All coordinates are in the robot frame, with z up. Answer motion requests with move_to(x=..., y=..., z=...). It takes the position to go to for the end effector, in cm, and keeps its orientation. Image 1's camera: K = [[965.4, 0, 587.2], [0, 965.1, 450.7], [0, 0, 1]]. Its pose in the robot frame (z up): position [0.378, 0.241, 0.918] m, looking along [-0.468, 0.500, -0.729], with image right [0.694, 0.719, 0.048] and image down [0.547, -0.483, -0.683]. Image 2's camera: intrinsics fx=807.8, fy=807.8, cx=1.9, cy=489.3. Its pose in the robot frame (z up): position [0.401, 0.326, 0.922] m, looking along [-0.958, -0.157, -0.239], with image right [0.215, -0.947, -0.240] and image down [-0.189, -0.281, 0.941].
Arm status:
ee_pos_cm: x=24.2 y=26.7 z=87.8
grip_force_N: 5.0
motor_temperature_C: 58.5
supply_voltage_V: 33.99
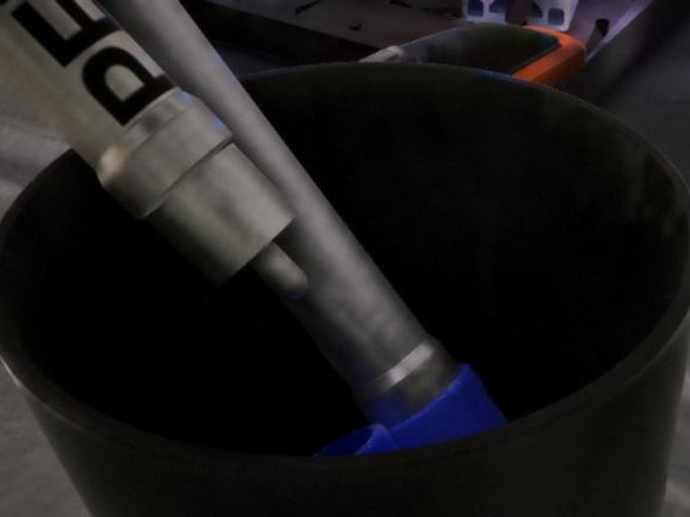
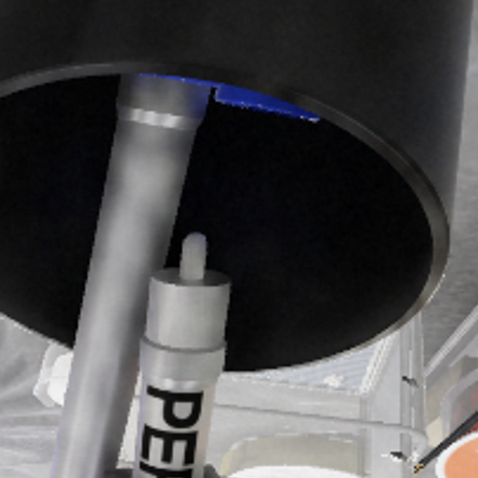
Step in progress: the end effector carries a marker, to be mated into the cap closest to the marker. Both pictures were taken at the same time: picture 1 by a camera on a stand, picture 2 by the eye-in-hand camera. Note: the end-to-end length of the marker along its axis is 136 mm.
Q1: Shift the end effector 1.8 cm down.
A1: move_to(x=24.2, y=26.7, z=86.0)
